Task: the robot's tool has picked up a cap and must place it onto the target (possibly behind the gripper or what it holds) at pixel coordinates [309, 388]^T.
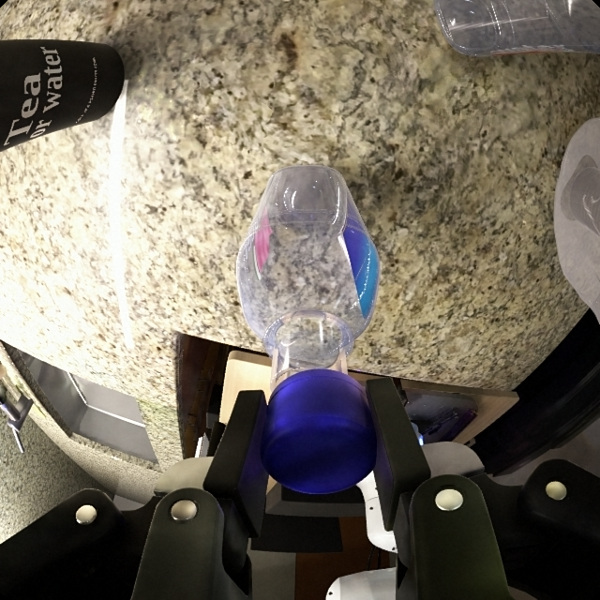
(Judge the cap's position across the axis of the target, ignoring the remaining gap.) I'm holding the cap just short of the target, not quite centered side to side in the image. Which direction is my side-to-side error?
Rightward.
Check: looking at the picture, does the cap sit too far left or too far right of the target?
Too far right
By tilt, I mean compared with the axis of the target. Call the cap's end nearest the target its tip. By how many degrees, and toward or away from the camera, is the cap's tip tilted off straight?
22 degrees, away from the camera.
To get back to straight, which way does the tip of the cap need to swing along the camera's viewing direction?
Toward the camera
